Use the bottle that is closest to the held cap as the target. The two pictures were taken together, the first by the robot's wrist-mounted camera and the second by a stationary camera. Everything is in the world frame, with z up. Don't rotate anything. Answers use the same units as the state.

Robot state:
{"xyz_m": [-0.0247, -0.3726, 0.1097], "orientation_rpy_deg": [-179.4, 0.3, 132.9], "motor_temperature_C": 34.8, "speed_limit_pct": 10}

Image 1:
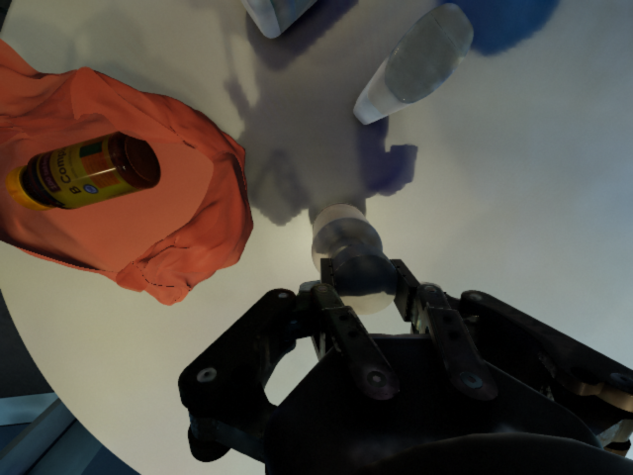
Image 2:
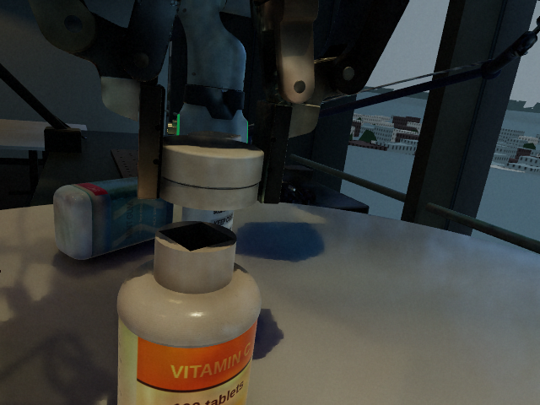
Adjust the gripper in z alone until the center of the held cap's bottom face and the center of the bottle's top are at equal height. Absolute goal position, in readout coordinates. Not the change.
[-0.0247, -0.3726, 0.0935]
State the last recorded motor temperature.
34.8 C
